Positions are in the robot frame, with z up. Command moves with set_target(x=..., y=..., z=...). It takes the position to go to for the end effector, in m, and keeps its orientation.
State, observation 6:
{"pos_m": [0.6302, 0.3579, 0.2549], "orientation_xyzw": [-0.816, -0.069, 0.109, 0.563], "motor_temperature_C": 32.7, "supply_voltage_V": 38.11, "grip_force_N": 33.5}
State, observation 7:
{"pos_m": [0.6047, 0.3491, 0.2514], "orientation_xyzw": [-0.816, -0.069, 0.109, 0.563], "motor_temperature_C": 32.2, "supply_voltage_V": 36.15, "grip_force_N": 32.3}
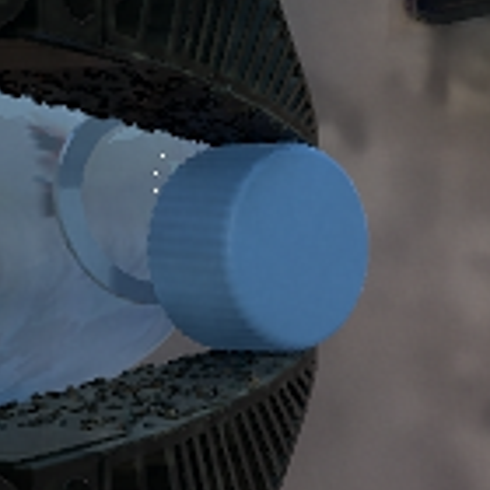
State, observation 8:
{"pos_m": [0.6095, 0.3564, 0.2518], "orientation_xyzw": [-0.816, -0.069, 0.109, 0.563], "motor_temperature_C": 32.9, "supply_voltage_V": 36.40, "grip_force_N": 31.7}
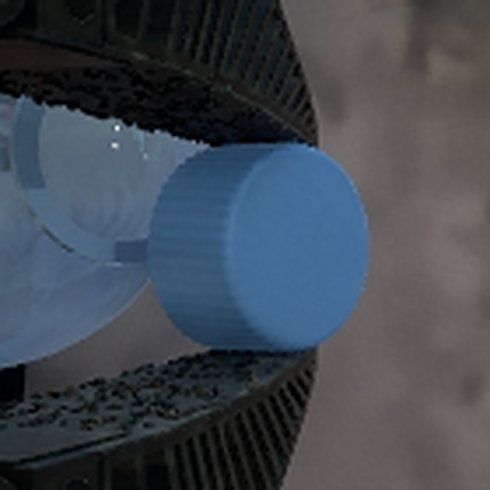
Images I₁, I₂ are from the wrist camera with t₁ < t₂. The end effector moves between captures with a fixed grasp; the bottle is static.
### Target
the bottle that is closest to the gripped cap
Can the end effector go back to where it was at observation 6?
set_target(x=0.6302, y=0.3579, z=0.2549)
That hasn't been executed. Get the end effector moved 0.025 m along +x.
set_target(x=0.6345, y=0.3564, z=0.2518)
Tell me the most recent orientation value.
[-0.816, -0.069, 0.109, 0.563]
